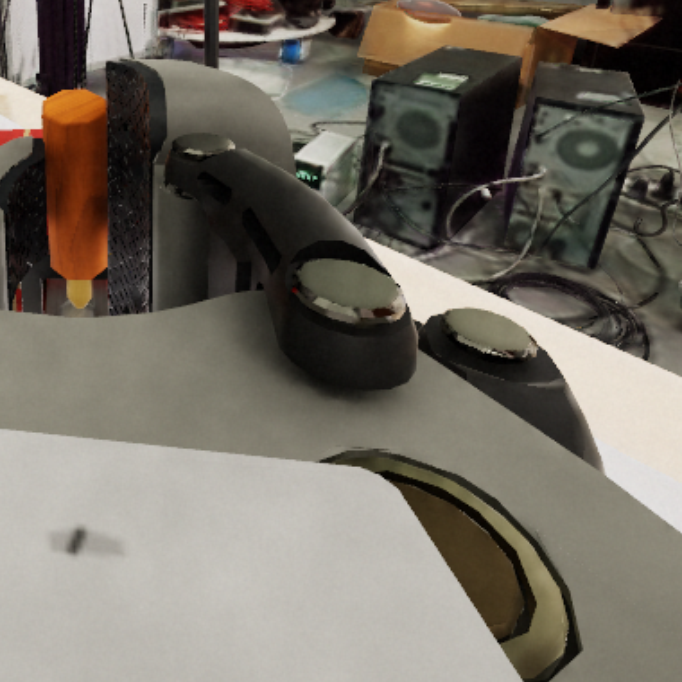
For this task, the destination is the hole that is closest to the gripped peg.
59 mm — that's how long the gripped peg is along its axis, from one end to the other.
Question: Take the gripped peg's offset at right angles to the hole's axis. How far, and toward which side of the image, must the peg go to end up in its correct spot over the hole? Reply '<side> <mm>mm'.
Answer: left 0.8mm
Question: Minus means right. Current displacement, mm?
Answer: -0.8 mm
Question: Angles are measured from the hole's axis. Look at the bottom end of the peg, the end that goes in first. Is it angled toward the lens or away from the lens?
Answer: away
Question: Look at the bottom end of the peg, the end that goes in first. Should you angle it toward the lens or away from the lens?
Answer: toward
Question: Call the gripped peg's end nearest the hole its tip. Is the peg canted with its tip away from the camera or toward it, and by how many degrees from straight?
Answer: Tip away from the camera, 12°
